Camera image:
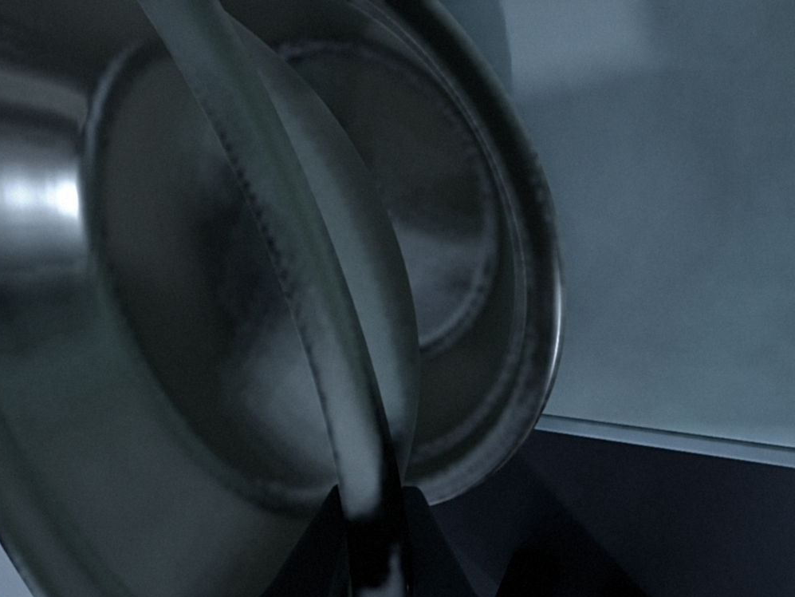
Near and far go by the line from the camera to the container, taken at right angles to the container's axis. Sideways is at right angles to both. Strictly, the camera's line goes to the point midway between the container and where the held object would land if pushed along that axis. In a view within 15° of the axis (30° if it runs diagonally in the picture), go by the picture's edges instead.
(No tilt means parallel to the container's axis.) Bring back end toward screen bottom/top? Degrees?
Toward screen bottom, 10°

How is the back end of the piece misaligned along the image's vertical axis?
Tilted up

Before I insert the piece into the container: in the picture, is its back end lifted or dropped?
Lifted

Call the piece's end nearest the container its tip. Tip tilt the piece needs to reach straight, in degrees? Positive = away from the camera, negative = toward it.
+4°

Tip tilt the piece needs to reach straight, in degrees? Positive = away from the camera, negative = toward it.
+4°

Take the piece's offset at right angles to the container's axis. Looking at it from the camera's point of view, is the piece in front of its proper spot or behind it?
front

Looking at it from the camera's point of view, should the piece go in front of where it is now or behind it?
behind

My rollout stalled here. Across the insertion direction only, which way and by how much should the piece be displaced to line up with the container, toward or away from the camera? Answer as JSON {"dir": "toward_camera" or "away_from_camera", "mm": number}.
{"dir": "away_from_camera", "mm": 23.5}
